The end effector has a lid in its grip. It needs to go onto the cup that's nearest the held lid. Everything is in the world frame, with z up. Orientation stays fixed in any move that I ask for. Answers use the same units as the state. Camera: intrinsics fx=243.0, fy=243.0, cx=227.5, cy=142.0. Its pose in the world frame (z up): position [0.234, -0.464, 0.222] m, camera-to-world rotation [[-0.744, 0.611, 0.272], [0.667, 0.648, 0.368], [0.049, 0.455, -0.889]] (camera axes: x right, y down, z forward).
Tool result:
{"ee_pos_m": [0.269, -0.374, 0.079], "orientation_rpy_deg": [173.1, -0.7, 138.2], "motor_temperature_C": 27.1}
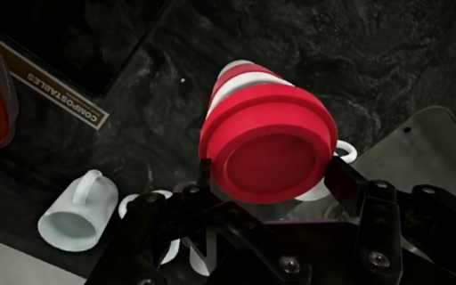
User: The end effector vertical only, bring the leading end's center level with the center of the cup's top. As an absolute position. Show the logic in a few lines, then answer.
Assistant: Now at [0.269, -0.374, 0.079]
Move by [0.000, 0.000, -0.016]
x: 0.269 + 0.000 = 0.269
y: -0.374 + 0.000 = -0.374
z: 0.079 - 0.016 = 0.063
=> [0.269, -0.374, 0.063]
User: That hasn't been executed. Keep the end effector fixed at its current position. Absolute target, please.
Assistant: [0.269, -0.374, 0.079]
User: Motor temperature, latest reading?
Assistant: 27.1 C
